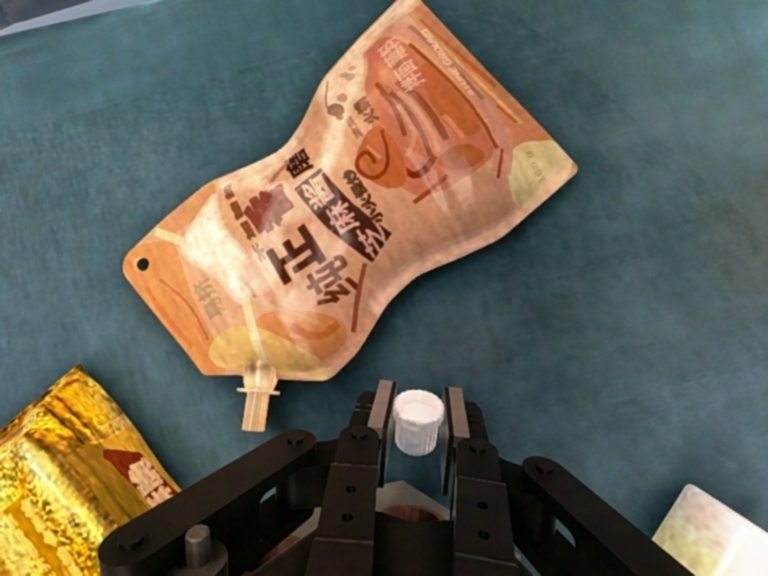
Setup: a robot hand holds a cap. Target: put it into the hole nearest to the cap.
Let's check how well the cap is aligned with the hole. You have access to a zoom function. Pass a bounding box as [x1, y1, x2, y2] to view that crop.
[350, 360, 560, 570]
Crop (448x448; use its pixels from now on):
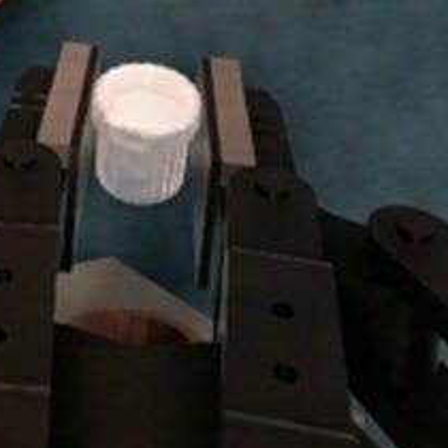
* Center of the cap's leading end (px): (139,173)
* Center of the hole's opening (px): (132,341)
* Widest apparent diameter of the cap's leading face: 88 px
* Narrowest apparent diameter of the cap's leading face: 63 px
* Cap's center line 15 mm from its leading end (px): (145,107)
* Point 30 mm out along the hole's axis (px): (142,169)
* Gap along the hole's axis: 28.2 mm
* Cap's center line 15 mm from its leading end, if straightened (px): (144,89)
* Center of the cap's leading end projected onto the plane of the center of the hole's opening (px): (129,332)
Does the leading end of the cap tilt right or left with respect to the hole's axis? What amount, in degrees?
Left, 1.5°
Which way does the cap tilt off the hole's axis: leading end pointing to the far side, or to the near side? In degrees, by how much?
Far side, 27.0°
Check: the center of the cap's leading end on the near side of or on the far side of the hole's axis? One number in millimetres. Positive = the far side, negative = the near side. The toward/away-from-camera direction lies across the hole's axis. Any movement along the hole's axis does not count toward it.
3.2
